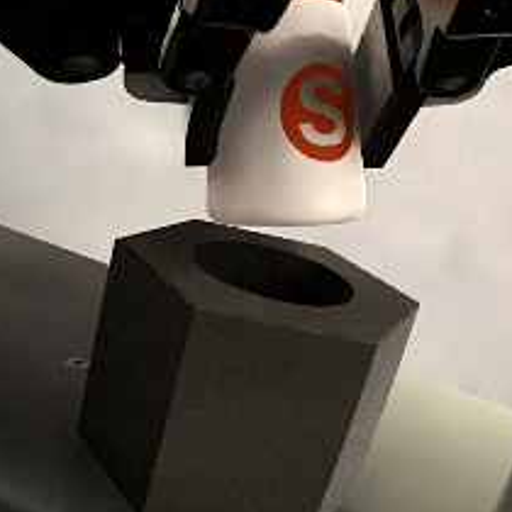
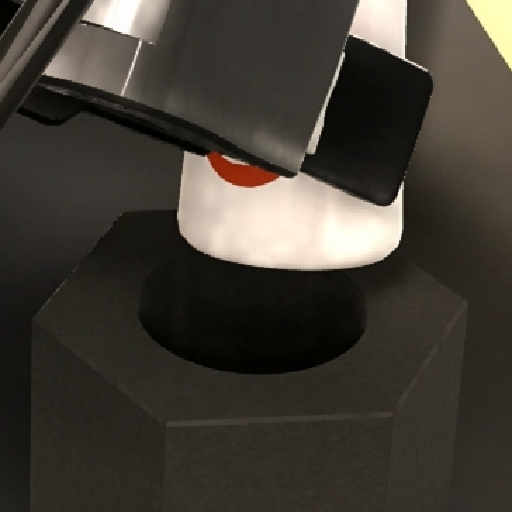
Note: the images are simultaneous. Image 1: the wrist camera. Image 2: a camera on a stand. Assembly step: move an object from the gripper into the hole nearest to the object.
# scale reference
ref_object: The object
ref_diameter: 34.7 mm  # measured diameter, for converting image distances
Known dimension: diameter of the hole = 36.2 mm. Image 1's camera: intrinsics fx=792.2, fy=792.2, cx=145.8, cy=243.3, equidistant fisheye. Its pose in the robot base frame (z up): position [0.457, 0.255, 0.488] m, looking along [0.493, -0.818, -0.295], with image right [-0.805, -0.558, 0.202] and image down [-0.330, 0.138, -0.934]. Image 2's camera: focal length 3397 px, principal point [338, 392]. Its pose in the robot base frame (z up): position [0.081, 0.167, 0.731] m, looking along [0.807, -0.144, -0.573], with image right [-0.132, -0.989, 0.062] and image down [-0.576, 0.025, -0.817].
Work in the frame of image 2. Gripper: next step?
Tilt the object's rear end 18.2° towards the camera, pivoting on its leading end. Move the object 5.0 mm left and 2.9 mm towards the camera. Then push it straight in.
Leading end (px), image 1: [286, 222]
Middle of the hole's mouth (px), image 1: [273, 271]
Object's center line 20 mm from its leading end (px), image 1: [283, 129]
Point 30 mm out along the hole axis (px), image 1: [308, 134]
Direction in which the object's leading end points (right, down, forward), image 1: [0.03, 1.00, 0.09]
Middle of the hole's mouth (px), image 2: [252, 307]
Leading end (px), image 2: [288, 246]
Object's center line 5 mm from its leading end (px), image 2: [290, 215]
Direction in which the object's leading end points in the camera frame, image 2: [-0.06, 0.96, 0.29]
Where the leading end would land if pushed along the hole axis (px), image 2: [285, 299]
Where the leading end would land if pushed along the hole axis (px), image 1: [275, 263]
